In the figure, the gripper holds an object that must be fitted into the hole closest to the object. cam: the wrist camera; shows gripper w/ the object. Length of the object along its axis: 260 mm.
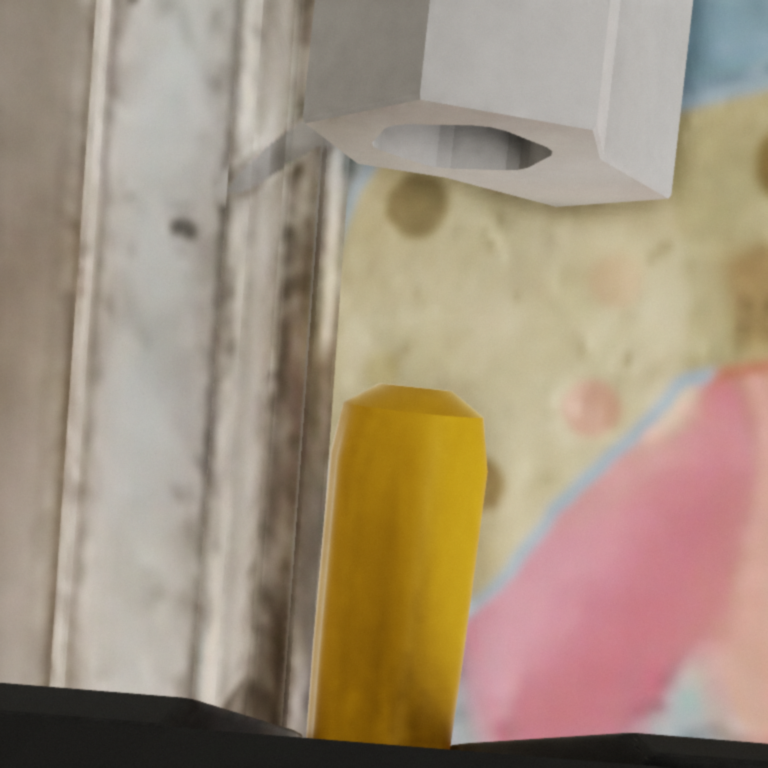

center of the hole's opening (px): (460, 149)
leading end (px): (415, 387)
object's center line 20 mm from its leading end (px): (399, 534)
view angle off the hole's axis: 76.1 degrees
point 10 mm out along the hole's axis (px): (452, 225)
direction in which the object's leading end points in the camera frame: [0.11, -0.99, -0.02]
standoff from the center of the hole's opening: 31.5 mm
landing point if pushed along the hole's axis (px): (440, 154)
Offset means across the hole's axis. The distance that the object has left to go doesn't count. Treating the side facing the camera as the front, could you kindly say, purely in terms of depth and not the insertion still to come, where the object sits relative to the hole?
Behind it
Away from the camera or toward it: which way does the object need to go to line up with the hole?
toward
